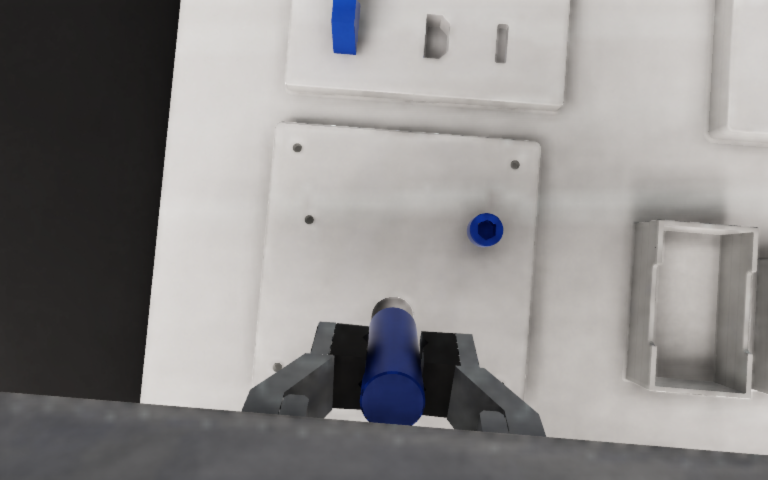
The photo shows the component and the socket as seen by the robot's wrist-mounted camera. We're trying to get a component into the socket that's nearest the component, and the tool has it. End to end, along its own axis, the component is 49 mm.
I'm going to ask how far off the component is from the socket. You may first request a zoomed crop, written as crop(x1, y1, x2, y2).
crop(320, 260, 490, 430)
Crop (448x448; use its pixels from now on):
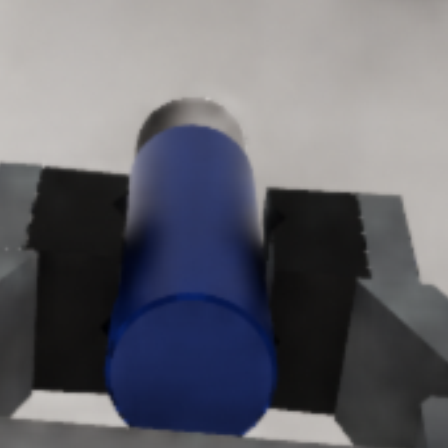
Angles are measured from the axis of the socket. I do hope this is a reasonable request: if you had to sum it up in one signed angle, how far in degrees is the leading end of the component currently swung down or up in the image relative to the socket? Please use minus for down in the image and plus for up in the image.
+14°
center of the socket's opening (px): x=191, y=153
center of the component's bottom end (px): x=191, y=183
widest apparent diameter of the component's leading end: 126 px
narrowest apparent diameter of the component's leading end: 118 px
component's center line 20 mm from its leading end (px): x=191, y=247
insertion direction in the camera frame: [0.01, 0.05, 1.00]
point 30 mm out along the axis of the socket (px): x=193, y=176
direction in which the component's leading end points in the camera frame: [0.02, -0.19, 0.98]
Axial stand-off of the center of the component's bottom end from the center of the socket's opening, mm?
Can't tell exactly when looking along the axis: about 32 to 55 mm. A look from the side would settle it.
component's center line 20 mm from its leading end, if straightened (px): x=192, y=205
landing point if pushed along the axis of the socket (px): x=189, y=154
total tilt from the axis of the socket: 14°
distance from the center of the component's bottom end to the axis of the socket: 0.3 mm
